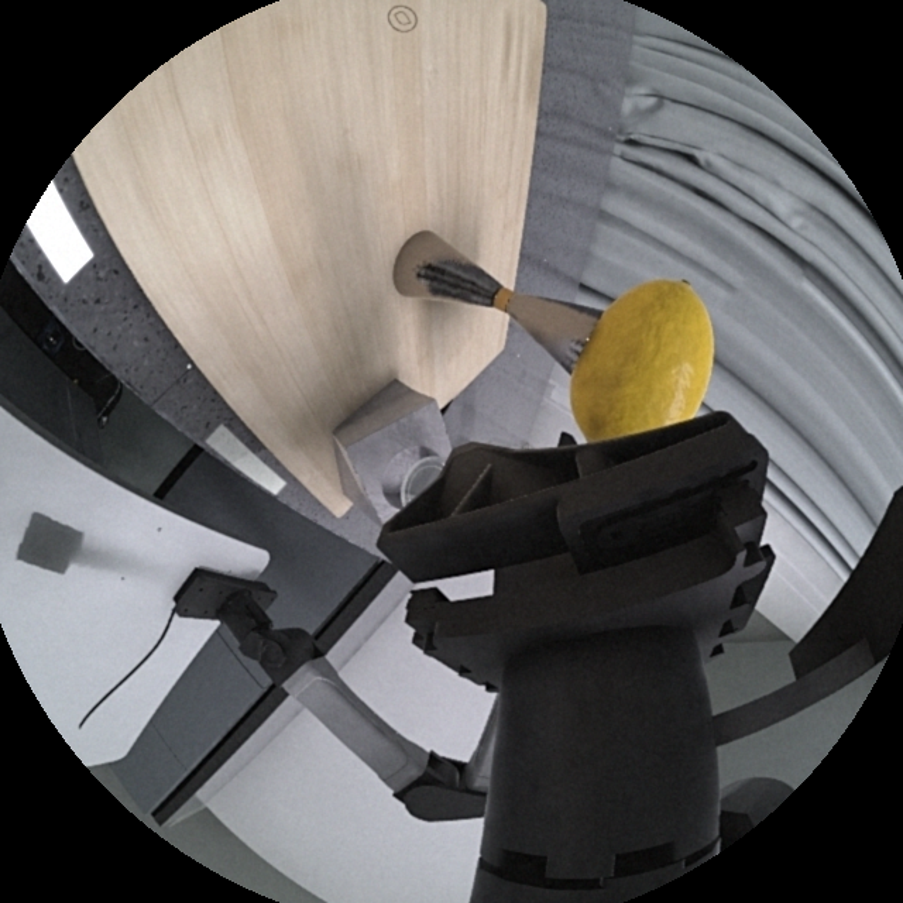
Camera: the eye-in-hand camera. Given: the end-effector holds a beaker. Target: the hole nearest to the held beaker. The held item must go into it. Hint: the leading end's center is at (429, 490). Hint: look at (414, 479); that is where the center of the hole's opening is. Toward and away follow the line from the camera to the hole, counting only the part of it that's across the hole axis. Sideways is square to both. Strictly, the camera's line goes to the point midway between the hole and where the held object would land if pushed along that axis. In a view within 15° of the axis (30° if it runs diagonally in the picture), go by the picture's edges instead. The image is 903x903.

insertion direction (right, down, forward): [-0.52, -0.33, 0.79]
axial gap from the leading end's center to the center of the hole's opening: 24.1 mm
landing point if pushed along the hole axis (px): (412, 475)

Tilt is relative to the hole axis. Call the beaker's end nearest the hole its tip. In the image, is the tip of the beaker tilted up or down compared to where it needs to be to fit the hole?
down

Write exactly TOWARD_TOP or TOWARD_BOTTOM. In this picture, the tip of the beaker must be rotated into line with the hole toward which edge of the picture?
TOWARD_TOP

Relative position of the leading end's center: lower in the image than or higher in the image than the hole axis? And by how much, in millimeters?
higher, 1.2 mm

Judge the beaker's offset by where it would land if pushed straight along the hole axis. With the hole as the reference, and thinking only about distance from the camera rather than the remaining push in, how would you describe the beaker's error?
Closer to the camera than the target
